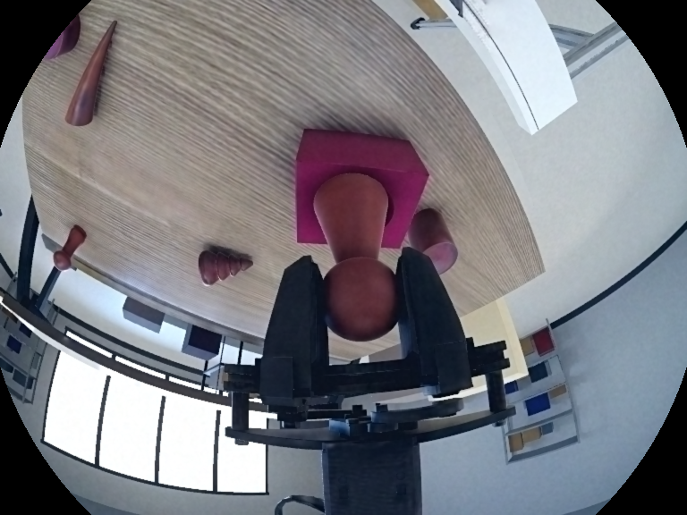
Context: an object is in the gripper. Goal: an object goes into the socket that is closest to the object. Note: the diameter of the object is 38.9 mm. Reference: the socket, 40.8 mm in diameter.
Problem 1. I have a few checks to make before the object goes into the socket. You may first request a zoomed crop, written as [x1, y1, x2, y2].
[220, 100, 530, 410]
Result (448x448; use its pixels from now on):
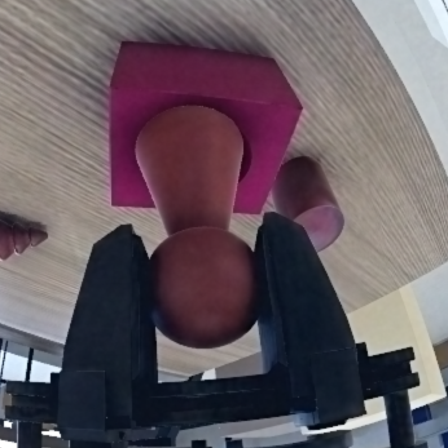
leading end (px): [189, 149]
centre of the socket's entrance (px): [199, 161]
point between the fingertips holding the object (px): [199, 240]
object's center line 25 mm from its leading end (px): [194, 199]
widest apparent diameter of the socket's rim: 106 px
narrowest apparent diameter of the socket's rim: 81 px
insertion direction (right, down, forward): [-0.03, -0.77, 0.64]
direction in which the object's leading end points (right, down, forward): [-0.04, -0.78, 0.63]
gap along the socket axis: 2.5 mm
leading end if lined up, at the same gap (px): [199, 165]

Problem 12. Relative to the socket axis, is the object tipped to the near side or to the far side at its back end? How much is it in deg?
1 degree to the far side

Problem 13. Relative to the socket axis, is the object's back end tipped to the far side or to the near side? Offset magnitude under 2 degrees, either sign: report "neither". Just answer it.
neither

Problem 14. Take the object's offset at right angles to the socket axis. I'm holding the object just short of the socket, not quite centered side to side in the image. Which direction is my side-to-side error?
Leftward.

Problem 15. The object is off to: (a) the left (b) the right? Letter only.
a

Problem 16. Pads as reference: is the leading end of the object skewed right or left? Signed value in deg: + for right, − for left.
0

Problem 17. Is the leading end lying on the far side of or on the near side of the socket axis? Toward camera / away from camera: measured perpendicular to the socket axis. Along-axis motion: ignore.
near side

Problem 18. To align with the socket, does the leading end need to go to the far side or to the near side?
far side

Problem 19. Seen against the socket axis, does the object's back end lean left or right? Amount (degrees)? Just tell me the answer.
0 degrees
